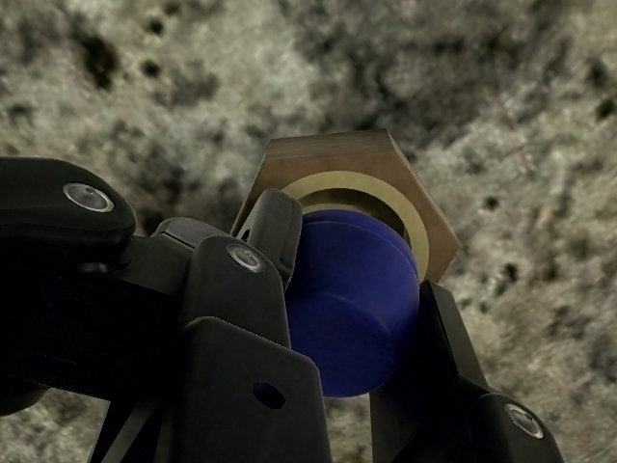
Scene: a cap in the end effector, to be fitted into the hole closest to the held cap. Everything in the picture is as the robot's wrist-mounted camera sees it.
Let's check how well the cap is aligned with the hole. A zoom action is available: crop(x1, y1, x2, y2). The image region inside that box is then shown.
crop(130, 70, 480, 420)
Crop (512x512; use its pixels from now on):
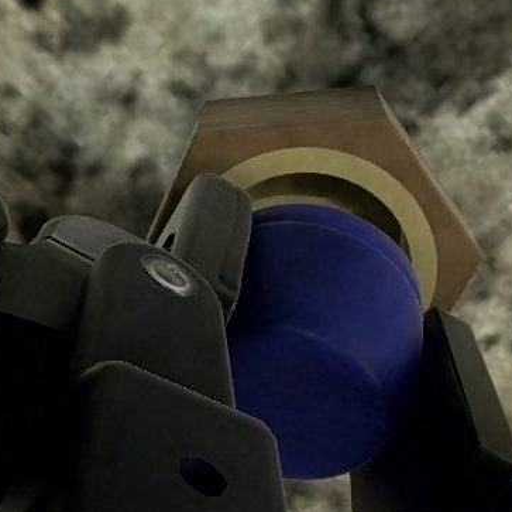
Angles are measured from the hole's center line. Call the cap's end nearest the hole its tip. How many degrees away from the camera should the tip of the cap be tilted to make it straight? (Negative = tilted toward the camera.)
13°
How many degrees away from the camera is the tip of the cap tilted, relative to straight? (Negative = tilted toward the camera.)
-13°
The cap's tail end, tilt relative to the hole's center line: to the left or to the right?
left
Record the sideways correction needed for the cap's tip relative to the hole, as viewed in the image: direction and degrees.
Left, 12°
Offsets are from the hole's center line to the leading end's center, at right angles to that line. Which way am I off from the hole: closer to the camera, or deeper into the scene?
Closer to the camera.
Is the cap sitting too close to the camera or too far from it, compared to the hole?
Too close
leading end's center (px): (312, 288)
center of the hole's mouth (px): (304, 274)
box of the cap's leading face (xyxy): [206, 197, 422, 368]
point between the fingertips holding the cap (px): (298, 308)
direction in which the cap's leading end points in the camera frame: [0.22, -0.59, 0.78]
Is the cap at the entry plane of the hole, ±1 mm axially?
no
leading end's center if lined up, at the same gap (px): (306, 314)
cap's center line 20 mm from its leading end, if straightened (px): (317, 365)
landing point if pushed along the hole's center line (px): (309, 250)
